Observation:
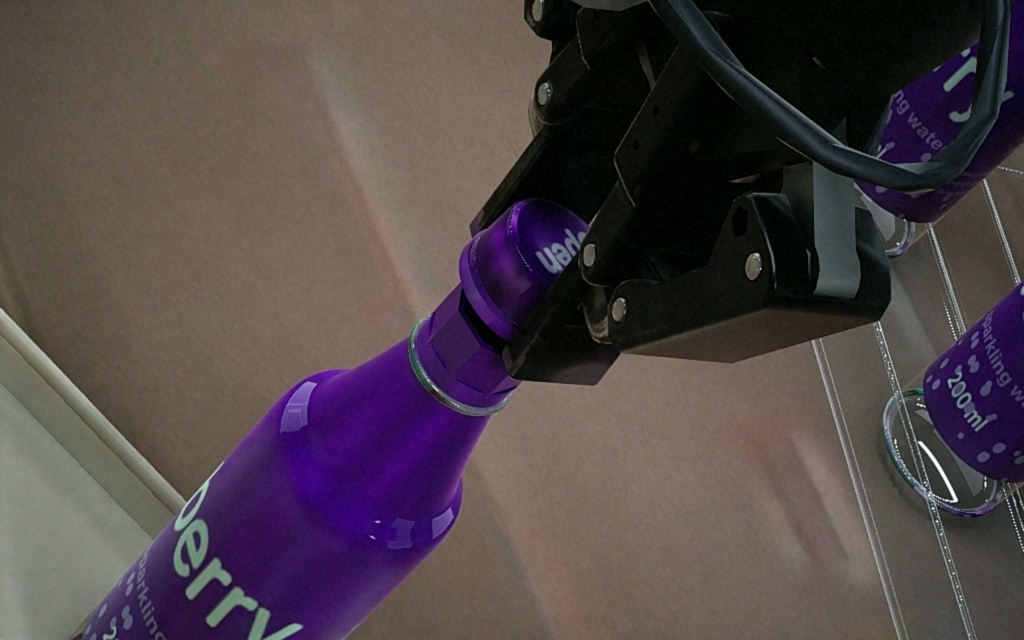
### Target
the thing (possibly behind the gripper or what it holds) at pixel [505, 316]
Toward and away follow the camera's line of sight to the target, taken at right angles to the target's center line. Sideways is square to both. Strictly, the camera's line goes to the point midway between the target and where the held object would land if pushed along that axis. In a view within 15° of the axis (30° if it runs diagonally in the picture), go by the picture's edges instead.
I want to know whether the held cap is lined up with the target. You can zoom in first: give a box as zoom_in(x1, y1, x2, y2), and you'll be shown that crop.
zoom_in(410, 170, 630, 390)
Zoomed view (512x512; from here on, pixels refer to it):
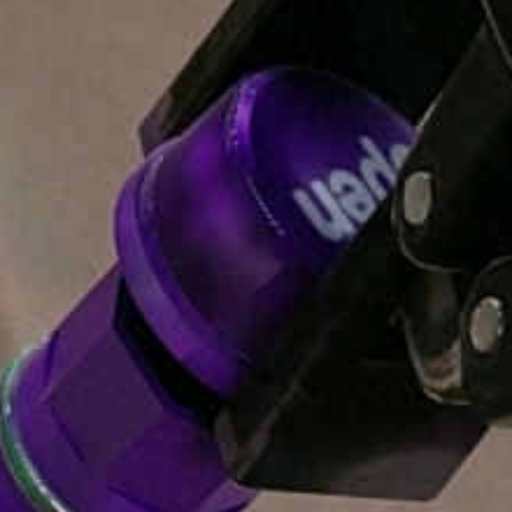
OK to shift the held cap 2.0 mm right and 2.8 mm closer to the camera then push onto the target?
Not yet. Swing the held cap's rear end 4 deg left and 4 deg closer to the camera, pivoting on its bottom. Then make that move, and push it straight on.
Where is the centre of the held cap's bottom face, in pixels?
(242, 288)
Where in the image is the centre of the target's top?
(222, 341)
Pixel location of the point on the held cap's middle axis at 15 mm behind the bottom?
(342, 198)
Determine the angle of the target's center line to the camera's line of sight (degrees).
49 deg
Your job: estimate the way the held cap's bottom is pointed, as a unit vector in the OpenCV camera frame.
[-0.60, 0.54, 0.60]
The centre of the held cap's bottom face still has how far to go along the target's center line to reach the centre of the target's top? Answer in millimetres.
4.0 mm
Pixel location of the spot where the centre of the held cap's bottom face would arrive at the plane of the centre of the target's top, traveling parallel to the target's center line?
(220, 312)
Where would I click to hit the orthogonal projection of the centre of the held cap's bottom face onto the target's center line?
(245, 317)
